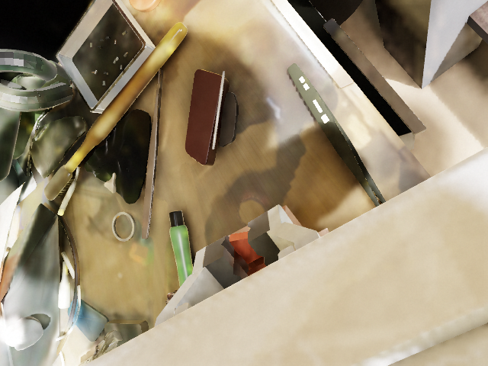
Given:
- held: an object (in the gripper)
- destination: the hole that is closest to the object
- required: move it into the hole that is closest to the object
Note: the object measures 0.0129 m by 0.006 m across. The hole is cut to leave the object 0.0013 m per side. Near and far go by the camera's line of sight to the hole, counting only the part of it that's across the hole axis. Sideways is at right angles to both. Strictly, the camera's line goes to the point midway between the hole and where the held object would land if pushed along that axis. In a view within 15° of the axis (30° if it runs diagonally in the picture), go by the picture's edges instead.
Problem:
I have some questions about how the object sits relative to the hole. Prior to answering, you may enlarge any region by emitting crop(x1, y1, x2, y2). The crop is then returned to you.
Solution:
crop(200, 200, 300, 300)
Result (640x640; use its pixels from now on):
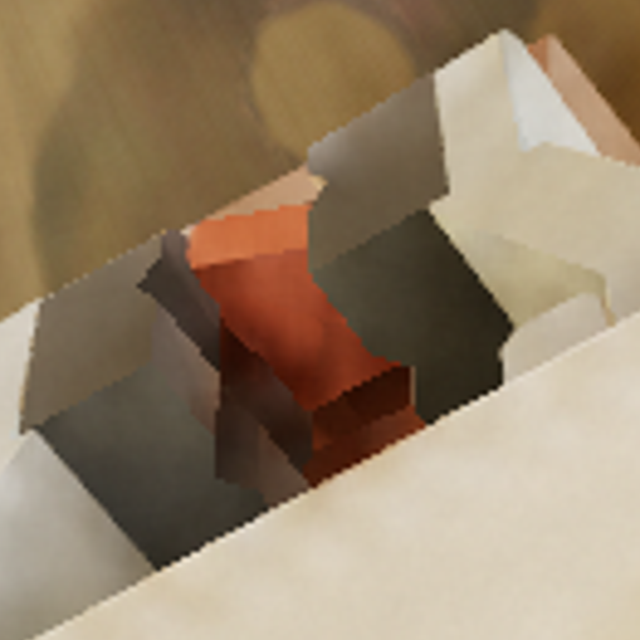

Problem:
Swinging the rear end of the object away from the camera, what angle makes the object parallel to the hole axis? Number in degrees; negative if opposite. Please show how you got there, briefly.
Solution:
Leading end at (379, 355)
10 mm back along its center line: (288, 255)
If it were straight, that would be at (289, 251)
The difference has a component of 1.9 px towards the camera
At about 6.81 px/mm, that's 1.9 / 6.81 = 0.3 mm
Its rear end leans asin(0.3 / 10) = 2° that way, so its leading end points away from the camera
=> 2

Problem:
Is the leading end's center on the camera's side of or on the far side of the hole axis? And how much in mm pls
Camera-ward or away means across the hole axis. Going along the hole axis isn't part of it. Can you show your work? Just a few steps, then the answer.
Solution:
Leading end at (379, 355), hole at (382, 377)
Gap along the axis ≈ 3.2 mm
Pushed straight in, it lands at (407, 388)
Its miss has a component of 24.7 px towards the camera
Scale that way ≈ 7.58 px/mm
Offset = 24.7 / 7.58 = 3.3 mm
=> 3.3 mm to the camera's side

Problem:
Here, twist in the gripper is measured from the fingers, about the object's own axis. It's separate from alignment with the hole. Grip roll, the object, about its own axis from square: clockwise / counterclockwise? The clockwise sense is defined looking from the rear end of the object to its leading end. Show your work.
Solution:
Across its leading end, its midline runs from (304, 396) to (457, 314)
Square in the fingers, that would run from (304, 402) to (456, 307)
So it's rolled about 6° clockwise
=> Clockwise

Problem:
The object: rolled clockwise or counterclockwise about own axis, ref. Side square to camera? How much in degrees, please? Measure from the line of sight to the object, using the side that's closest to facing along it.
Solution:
28 degrees clockwise

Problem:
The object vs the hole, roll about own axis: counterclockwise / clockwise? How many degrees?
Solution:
3 degrees counterclockwise

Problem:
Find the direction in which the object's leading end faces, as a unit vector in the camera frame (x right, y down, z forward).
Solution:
[0.60, 0.72, 0.35]
